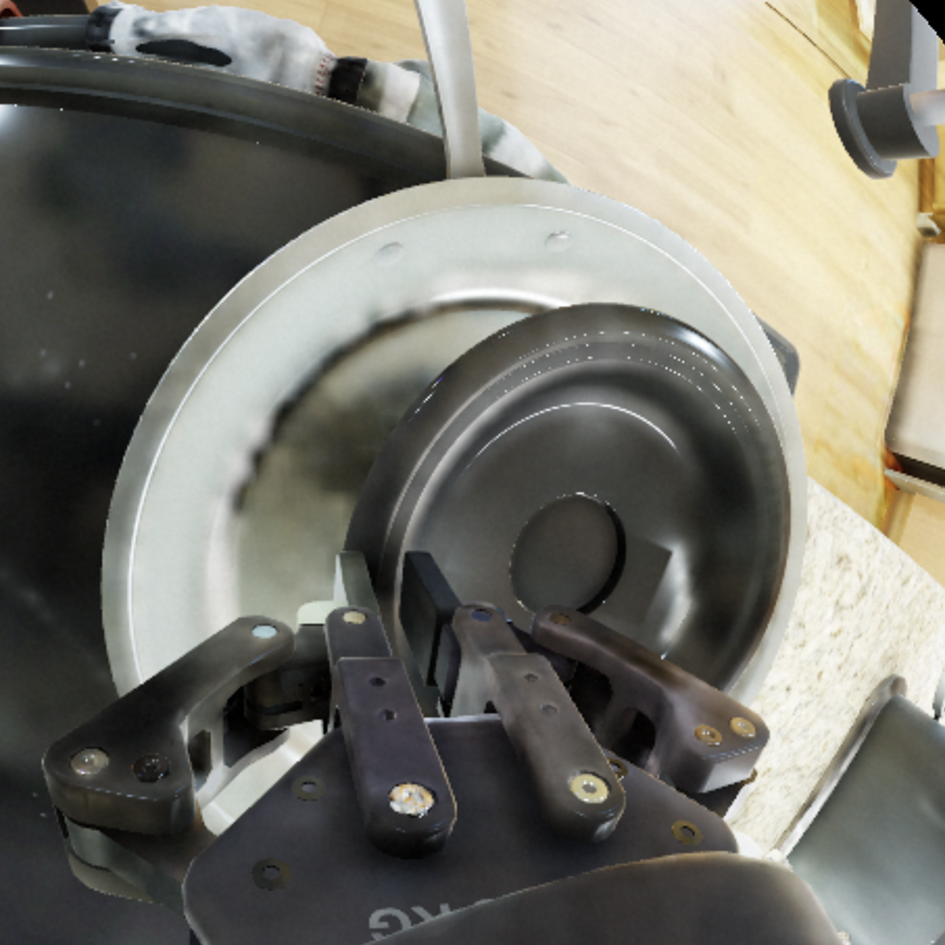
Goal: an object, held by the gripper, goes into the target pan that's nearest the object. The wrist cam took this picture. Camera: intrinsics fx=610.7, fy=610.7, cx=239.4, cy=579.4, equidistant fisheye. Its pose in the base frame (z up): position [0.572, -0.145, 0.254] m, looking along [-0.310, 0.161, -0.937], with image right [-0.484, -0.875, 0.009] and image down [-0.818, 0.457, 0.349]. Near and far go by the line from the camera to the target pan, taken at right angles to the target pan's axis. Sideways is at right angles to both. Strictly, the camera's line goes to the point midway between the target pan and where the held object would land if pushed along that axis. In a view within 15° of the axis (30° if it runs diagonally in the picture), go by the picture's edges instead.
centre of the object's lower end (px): (564, 556)
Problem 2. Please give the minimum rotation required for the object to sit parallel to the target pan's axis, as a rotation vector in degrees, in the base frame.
[0, 1, 0]
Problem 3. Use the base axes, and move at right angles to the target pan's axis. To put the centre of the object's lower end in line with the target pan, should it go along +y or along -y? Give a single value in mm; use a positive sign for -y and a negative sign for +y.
-16
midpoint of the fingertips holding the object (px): (379, 583)
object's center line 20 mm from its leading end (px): (591, 576)
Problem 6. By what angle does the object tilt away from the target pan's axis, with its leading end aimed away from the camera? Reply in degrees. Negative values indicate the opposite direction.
-1
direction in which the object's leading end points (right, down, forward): [-0.02, -0.37, 0.93]
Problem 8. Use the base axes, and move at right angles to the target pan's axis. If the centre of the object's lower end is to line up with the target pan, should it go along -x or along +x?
-x
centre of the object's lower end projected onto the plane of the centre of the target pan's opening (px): (562, 555)
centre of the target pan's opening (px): (537, 602)
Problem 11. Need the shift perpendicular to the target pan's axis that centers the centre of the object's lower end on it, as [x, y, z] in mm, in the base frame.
[-12.9, 15.6, 0.0]
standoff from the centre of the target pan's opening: 2 mm
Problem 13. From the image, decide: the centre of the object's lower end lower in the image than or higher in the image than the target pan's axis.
higher
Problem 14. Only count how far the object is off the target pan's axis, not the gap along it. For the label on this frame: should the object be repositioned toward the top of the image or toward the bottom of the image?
Bottom
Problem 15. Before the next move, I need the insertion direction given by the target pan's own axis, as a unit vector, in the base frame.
[0.00, 0.00, -1.00]
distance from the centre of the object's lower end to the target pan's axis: 20 mm
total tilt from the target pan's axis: 1°
